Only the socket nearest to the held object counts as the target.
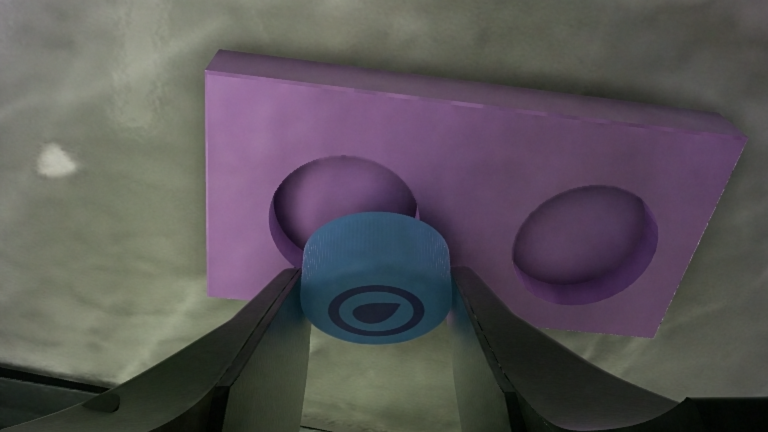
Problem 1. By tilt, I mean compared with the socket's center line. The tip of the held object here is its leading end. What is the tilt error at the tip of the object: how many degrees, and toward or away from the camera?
18° toward the camera
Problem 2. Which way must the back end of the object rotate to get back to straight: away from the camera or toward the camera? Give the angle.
Toward the camera, 18°
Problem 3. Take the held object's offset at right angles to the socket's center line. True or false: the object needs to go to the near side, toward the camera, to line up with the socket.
True
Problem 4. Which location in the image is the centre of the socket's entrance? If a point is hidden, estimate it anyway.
(344, 223)
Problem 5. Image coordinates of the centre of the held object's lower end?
(376, 258)
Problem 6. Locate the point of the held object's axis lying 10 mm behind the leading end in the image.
(376, 295)
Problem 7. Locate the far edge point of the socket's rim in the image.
(343, 283)
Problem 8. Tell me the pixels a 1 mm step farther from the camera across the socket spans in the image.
3.6
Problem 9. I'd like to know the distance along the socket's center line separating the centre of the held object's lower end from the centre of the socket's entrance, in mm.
7.2
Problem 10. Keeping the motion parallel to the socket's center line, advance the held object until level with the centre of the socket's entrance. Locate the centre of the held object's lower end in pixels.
(376, 241)
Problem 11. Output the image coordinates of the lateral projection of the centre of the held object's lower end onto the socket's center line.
(343, 240)
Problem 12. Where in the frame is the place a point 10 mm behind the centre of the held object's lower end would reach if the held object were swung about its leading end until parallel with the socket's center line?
(376, 285)
